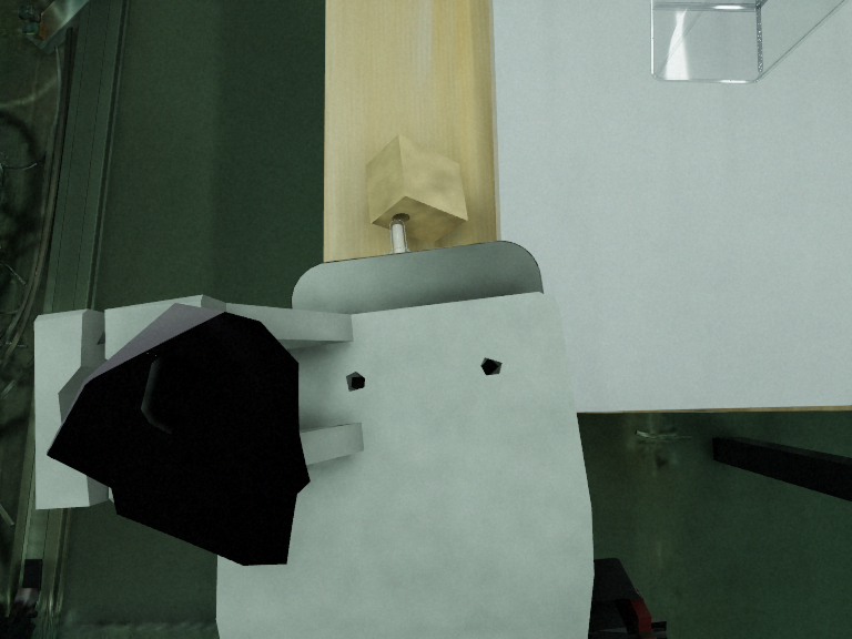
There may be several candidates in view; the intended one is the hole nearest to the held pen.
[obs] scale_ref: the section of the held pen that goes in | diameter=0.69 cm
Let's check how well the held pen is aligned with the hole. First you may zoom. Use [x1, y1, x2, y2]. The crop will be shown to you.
[330, 140, 450, 260]
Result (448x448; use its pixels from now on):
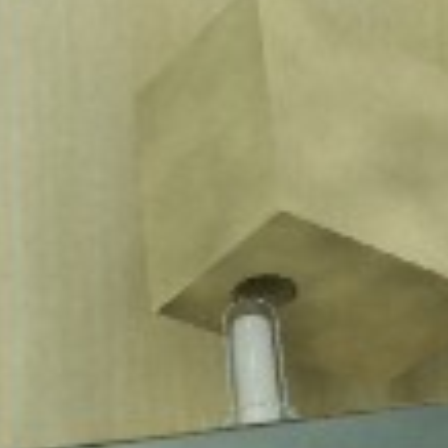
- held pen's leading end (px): (249, 312)
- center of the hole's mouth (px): (264, 293)
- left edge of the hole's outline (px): (231, 296)
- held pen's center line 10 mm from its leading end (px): (256, 379)
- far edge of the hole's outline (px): (266, 311)
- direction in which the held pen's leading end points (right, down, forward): [-0.11, -0.90, 0.41]
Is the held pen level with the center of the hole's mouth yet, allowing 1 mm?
yes
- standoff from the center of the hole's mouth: 0 mm
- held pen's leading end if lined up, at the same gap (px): (264, 295)
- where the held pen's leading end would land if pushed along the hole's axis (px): (249, 310)
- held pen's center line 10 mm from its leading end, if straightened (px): (256, 382)
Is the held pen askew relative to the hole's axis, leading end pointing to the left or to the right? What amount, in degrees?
0°
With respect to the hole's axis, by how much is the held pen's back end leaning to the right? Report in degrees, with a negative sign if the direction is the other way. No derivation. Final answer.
0
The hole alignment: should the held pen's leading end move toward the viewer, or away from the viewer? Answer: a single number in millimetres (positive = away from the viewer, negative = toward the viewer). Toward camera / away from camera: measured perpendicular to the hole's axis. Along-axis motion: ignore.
-3
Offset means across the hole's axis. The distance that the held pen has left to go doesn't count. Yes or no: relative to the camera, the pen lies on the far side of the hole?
Yes
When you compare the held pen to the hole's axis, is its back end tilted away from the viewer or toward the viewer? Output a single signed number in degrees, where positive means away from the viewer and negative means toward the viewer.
-4
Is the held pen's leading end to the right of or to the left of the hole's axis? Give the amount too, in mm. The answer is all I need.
left, 2 mm
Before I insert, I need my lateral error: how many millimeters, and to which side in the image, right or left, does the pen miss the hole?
2 mm, left
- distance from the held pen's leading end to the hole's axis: 4 mm
